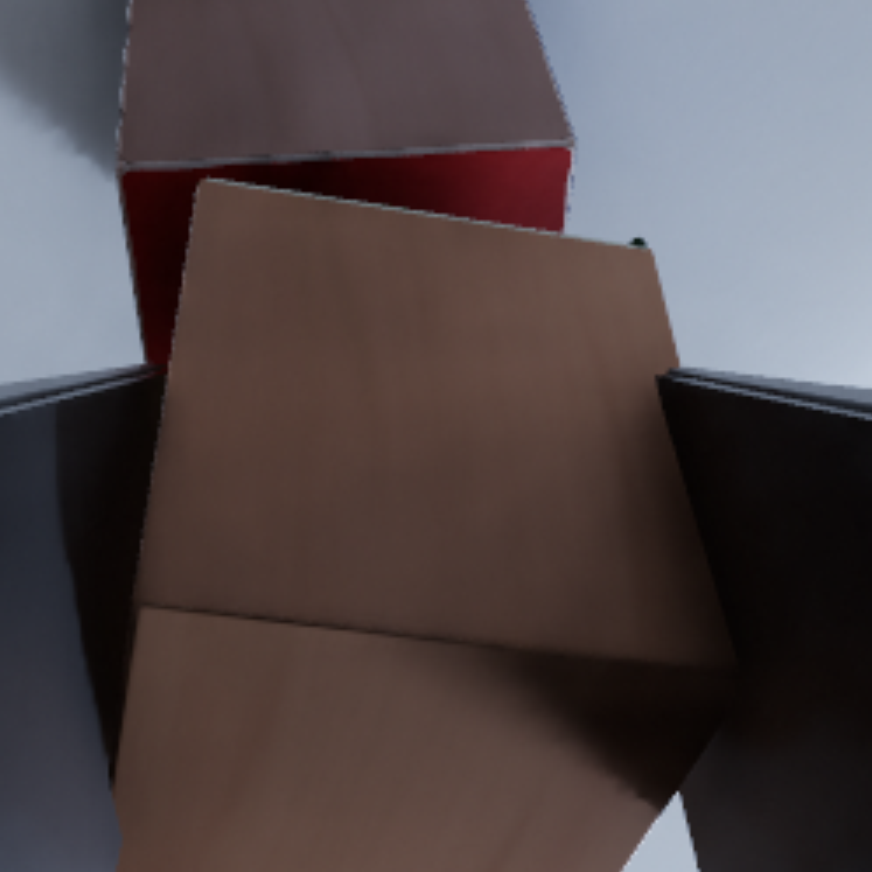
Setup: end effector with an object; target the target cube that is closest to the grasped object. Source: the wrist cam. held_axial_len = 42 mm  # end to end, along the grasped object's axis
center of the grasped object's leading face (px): (385, 366)
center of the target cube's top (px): (351, 325)
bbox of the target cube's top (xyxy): [110, 139, 580, 479]
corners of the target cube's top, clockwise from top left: (110, 165), (580, 139), (543, 453), (160, 479)
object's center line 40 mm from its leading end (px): (390, 767)
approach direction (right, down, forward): [-0.09, -0.65, 0.75]
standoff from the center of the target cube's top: 6 mm
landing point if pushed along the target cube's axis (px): (378, 319)
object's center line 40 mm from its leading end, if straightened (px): (440, 767)
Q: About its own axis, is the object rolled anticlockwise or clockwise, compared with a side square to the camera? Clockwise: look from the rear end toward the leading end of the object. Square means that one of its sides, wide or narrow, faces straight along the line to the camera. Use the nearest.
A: clockwise
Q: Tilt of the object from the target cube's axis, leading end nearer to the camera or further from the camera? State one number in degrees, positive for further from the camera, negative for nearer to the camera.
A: +1
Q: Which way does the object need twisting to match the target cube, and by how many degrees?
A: Counterclockwise, 11°
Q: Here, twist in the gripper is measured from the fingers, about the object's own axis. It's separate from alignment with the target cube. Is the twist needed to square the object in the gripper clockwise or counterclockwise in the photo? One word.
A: counterclockwise
